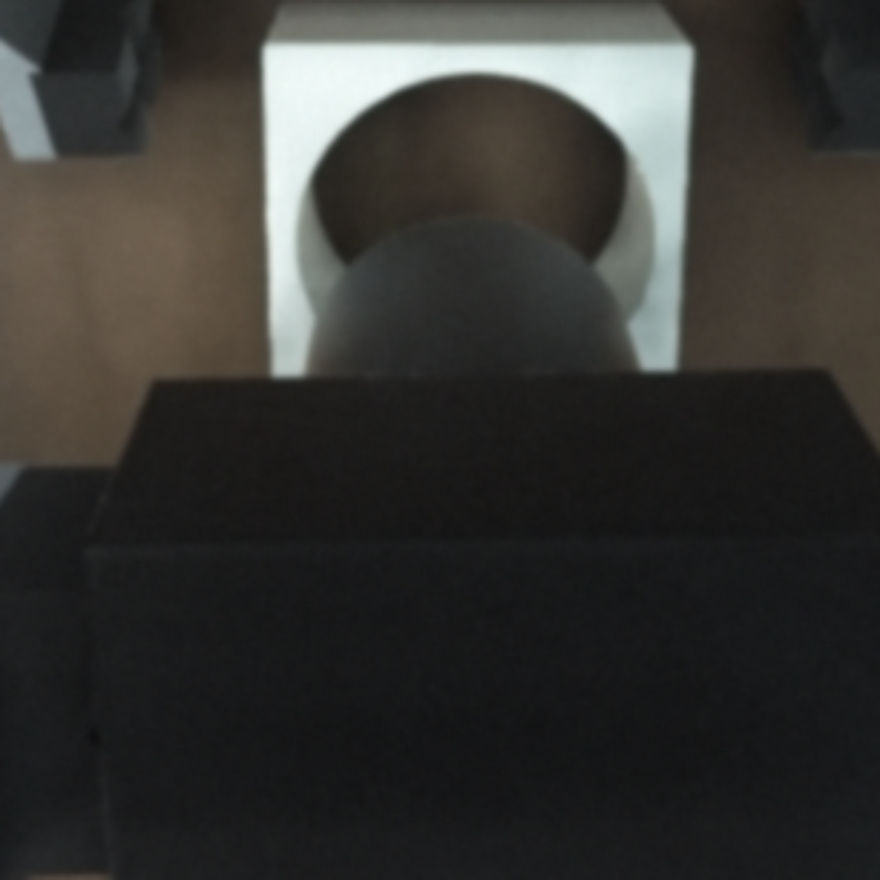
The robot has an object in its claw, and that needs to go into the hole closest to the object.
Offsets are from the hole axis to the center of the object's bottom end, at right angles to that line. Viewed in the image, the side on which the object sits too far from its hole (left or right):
Left
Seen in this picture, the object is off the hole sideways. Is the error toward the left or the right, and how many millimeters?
Toward the left, 1.9 mm
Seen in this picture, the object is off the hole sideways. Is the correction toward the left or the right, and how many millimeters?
Toward the right, 1.9 mm
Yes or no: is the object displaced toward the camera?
No
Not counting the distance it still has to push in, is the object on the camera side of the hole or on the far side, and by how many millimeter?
On the far side, 11.0 mm.
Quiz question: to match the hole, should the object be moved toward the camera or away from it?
Toward it
